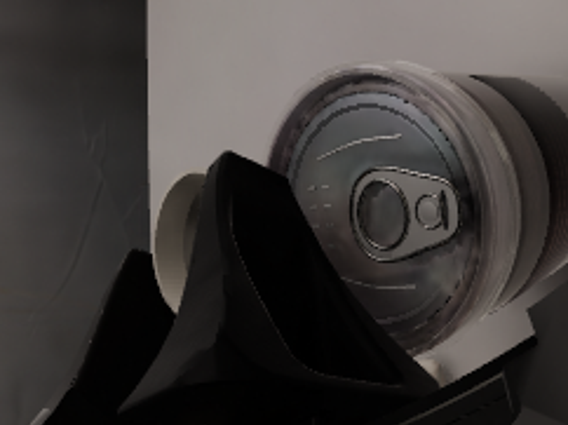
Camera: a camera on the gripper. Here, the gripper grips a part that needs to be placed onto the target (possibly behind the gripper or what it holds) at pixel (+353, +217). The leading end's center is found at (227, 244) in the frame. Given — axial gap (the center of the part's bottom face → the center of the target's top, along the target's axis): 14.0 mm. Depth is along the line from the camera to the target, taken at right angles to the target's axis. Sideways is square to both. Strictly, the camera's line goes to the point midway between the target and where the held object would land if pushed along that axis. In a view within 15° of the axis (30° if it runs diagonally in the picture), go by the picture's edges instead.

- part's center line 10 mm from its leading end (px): (196, 244)
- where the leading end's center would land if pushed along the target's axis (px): (268, 238)
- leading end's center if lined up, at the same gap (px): (309, 226)

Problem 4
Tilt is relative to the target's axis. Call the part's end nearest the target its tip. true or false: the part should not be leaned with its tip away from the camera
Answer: true

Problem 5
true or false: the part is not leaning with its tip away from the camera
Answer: false

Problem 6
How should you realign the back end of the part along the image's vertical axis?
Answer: Tilt it down

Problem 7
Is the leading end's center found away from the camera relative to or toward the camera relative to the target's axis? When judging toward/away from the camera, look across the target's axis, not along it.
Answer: away

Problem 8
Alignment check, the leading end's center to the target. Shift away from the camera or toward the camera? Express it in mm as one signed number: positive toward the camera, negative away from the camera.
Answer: 32.8
